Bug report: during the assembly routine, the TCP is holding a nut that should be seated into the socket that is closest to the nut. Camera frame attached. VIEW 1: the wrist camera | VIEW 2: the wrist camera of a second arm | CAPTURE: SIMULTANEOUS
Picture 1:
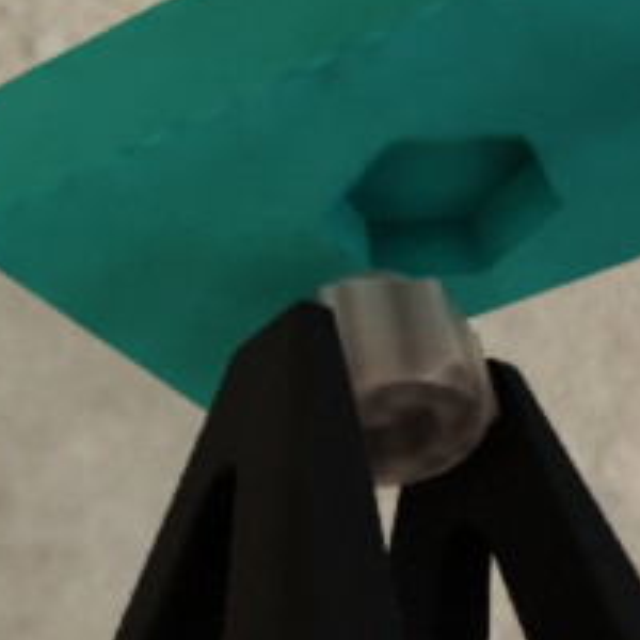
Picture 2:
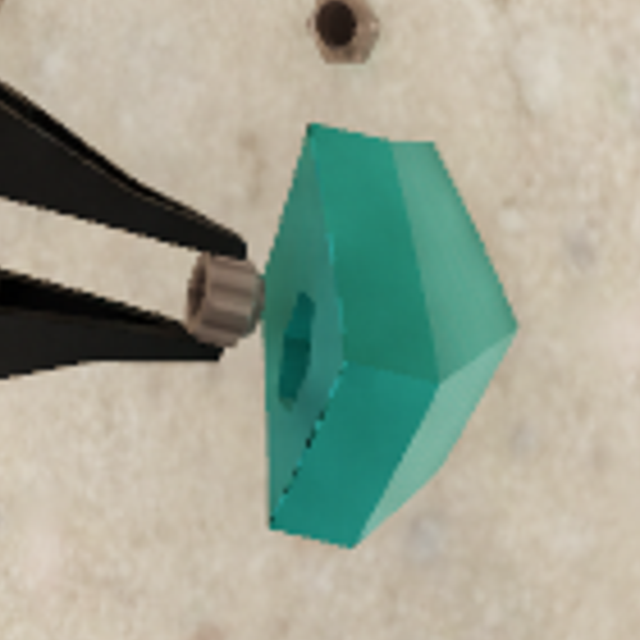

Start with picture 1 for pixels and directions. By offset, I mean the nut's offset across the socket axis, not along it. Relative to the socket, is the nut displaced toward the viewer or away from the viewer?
Away from the viewer
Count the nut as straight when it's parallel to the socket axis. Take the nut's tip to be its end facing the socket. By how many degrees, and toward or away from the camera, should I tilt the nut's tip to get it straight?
5 degrees, toward the camera.
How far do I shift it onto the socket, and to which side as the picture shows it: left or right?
9.6 mm to the right
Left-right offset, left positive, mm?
9.6 mm
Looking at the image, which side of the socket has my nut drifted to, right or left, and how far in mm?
Left, 9.6 mm
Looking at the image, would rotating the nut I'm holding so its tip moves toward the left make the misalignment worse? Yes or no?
Yes
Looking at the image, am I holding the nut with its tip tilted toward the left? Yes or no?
Yes
